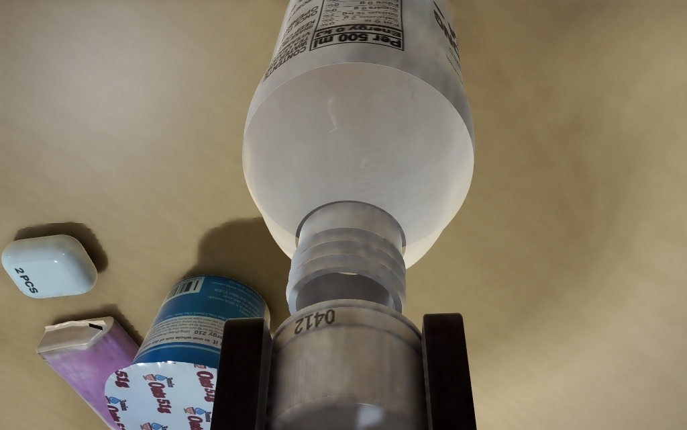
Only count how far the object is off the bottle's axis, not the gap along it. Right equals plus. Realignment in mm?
-2 mm
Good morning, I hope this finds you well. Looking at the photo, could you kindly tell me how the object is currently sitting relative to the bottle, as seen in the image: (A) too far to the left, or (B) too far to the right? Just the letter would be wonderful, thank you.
B
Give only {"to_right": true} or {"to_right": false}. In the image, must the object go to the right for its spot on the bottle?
{"to_right": false}
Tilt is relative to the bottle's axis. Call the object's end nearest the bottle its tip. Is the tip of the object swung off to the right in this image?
No.
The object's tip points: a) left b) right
a
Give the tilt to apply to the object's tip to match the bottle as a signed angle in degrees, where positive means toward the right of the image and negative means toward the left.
+2°
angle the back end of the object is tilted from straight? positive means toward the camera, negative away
+5°
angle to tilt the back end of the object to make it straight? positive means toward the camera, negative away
-5°
